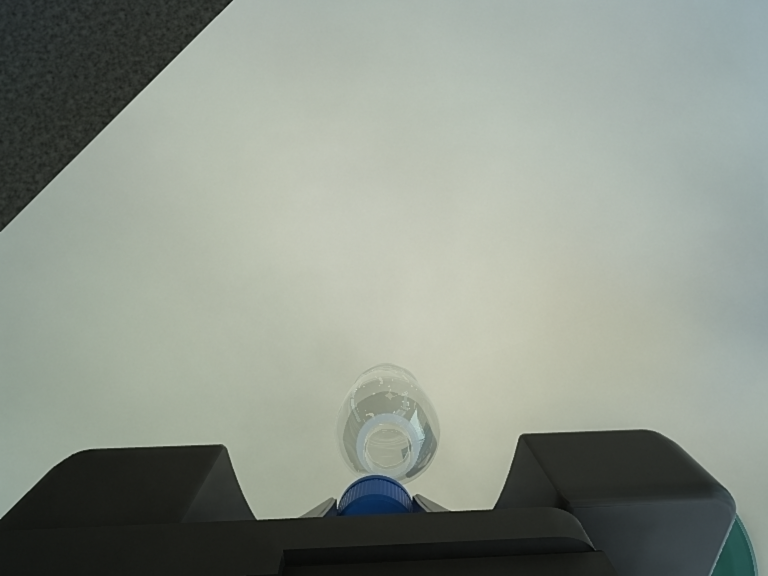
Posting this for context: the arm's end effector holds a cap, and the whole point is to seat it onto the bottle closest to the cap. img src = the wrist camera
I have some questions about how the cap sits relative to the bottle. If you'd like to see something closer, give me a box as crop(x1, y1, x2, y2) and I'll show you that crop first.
crop(270, 390, 450, 570)
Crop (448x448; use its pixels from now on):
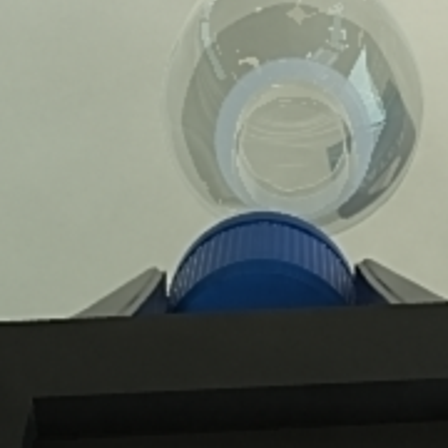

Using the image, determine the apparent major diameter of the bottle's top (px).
132 px

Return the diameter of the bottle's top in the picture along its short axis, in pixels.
124 px

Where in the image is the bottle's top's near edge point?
(294, 95)

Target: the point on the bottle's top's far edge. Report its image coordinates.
(295, 227)

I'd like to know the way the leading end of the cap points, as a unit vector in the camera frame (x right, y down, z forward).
[-0.01, 0.03, 1.00]

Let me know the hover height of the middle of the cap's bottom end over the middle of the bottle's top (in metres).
0.028 m

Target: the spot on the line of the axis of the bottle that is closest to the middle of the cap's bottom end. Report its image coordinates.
(297, 222)

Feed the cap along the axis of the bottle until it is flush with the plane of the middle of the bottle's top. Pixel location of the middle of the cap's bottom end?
(266, 231)

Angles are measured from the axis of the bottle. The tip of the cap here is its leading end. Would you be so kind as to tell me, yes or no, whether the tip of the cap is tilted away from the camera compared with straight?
No

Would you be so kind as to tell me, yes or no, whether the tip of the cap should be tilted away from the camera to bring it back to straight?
Yes

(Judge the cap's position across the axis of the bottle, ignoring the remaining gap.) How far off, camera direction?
13 mm too far from the camera.

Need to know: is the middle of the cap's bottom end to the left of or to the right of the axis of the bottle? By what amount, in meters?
left, 0.005 m

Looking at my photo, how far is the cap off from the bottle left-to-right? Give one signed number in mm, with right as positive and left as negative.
-5 mm
